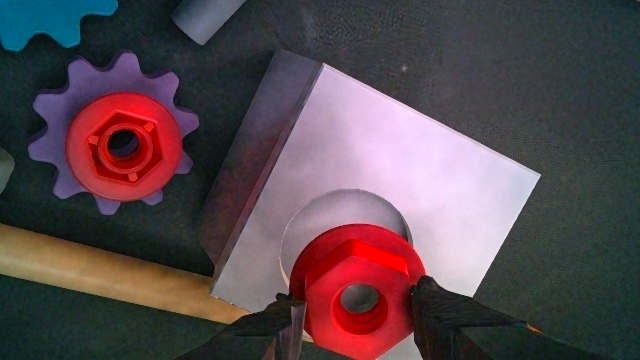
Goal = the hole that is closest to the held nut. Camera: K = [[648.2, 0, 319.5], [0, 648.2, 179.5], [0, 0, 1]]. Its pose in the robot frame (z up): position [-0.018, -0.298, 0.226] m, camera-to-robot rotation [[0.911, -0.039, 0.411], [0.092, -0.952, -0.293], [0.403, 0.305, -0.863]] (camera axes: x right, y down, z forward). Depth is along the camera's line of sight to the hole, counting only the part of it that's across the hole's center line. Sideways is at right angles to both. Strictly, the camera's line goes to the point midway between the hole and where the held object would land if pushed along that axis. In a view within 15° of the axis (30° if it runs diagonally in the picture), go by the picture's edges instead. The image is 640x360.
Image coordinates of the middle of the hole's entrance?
(347, 254)
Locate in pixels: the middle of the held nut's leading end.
(358, 288)
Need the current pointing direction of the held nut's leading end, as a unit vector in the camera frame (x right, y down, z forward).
[0.02, -0.22, 0.98]
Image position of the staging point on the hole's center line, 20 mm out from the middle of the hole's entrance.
(356, 278)
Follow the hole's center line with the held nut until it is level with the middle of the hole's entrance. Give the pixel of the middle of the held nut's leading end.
(345, 256)
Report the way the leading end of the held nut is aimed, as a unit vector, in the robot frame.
[0.42, -0.08, -0.90]
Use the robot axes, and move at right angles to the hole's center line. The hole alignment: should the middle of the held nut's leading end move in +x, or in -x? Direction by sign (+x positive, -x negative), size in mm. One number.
0.3
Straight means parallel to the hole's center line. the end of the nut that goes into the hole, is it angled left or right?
right
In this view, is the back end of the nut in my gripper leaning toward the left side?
Yes
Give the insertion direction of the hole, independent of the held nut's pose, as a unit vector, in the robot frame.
[0.34, -0.11, -0.93]
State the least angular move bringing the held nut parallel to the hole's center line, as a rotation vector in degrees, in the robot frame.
[-2, 5, -1]
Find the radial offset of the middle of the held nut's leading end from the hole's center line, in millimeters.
0.6 mm
